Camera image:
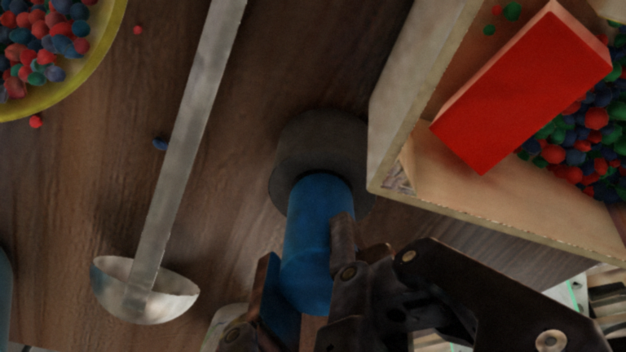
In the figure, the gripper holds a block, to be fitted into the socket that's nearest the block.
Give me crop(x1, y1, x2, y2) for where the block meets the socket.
crop(180, 82, 450, 352)
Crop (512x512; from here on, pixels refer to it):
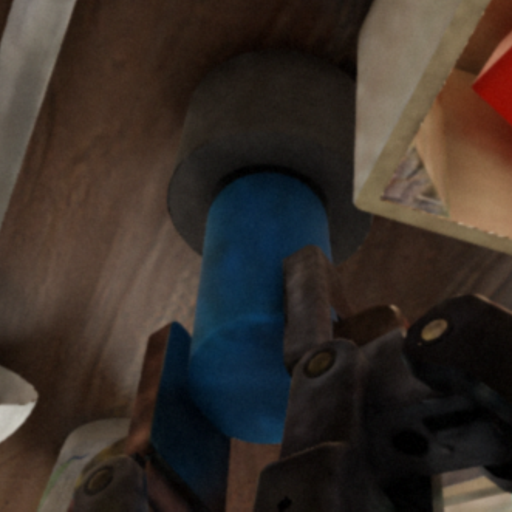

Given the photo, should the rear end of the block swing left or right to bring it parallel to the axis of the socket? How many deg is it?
left, 4°

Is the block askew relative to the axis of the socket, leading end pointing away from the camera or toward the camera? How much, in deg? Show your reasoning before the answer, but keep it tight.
Leading end at [267, 225]
50 mm back along its center line: [266, 352]
If it were straight, that would be at [244, 397]
The difference has a component of 40.3 px toward the camera
At about 3.13 px/mm, that's 40.3 / 3.13 = 12.9 mm
Its rear end leans asin(12.9 / 50) = 15° that way, so its leading end points away from the camera
Final answer: away, 15°

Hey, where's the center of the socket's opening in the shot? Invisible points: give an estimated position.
[269, 211]

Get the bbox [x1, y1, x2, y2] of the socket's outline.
[208, 164, 330, 254]

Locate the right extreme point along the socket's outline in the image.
[330, 219]

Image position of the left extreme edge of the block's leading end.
[206, 219]

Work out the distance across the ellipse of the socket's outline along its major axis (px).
123 px

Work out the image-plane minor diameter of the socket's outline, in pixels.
89 px

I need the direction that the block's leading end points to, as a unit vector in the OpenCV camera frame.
[0.02, -0.45, 0.89]

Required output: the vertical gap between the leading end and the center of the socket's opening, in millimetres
4.7 mm

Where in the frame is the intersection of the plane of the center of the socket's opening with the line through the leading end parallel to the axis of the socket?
[269, 212]
